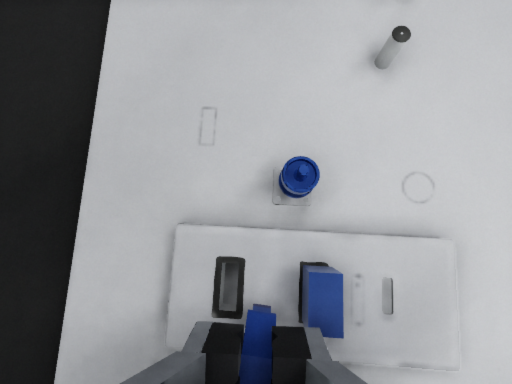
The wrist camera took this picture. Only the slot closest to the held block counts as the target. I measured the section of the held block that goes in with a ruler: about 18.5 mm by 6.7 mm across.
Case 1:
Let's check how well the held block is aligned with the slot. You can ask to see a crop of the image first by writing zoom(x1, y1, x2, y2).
zoom(160, 194, 350, 384)
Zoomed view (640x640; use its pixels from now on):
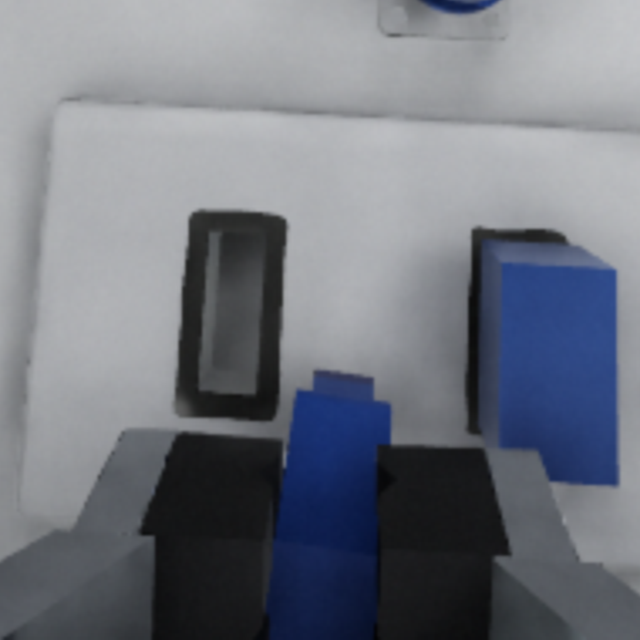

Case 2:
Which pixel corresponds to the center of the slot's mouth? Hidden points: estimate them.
(231, 313)

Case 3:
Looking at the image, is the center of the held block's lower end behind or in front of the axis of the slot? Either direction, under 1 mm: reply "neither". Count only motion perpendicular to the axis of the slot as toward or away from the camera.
behind

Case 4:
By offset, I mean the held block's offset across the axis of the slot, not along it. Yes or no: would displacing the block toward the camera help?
Yes

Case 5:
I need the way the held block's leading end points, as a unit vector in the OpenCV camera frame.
[0.05, 0.05, 1.00]

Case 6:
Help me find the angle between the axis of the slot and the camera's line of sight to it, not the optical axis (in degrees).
15

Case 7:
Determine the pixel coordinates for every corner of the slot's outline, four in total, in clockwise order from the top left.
(207, 230), (267, 234), (256, 398), (195, 394)

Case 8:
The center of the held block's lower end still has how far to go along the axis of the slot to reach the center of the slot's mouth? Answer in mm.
Hard to tell from nearly end-on: roughly 2 to 15 mm. A look from the side would help.

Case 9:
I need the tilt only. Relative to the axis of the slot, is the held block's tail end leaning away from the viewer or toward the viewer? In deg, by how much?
5 degrees away

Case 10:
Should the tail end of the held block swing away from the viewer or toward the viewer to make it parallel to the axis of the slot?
toward

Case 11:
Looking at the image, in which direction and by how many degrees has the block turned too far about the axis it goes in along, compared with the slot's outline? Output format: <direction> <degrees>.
clockwise 5

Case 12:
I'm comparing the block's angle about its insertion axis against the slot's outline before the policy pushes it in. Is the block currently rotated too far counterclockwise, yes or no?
No.

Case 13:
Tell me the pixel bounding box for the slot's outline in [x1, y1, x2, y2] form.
[195, 230, 267, 398]

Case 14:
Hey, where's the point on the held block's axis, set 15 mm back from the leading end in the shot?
(327, 532)

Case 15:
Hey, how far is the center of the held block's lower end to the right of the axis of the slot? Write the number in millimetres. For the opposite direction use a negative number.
16.5

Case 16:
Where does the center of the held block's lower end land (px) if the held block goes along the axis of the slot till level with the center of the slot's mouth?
(335, 430)

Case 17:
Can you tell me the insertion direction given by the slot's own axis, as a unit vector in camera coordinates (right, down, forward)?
[0.05, 0.14, 0.99]
